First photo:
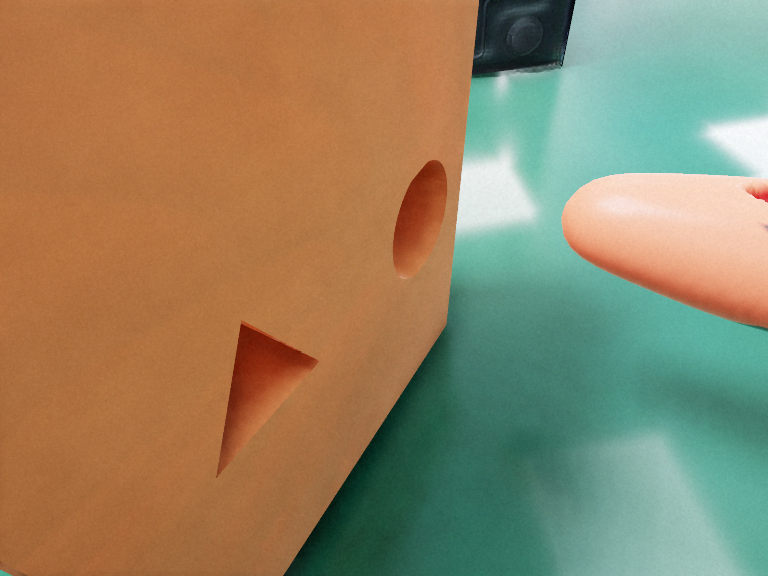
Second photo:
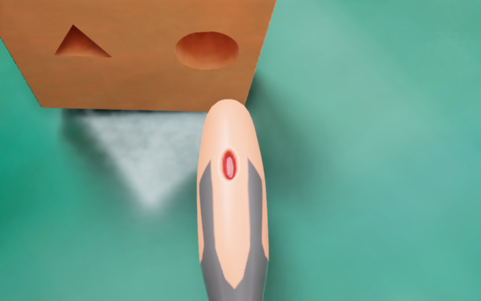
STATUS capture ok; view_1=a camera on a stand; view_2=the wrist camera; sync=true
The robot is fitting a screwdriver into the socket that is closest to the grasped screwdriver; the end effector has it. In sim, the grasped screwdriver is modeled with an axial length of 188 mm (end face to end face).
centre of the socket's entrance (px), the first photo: [422, 221]
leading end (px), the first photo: [563, 210]
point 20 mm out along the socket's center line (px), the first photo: [508, 245]
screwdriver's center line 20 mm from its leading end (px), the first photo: [678, 235]
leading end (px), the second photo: [227, 102]
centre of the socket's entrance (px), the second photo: [207, 51]
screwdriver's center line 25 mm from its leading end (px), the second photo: [230, 161]
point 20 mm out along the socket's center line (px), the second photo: [208, 92]
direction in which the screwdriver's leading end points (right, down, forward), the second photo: [-0.05, -0.92, 0.39]
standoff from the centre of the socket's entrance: 28 mm
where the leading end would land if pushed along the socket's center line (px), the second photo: [225, 42]
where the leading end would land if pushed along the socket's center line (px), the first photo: [436, 182]
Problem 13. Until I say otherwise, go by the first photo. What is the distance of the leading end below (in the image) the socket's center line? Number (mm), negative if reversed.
-9
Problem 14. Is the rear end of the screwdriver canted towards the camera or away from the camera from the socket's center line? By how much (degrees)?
0.2° towards
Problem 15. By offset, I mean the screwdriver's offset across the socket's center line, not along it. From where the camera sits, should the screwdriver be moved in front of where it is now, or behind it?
in front
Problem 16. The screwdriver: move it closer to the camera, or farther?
Closer
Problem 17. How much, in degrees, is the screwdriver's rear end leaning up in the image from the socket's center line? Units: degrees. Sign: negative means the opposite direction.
+0.4
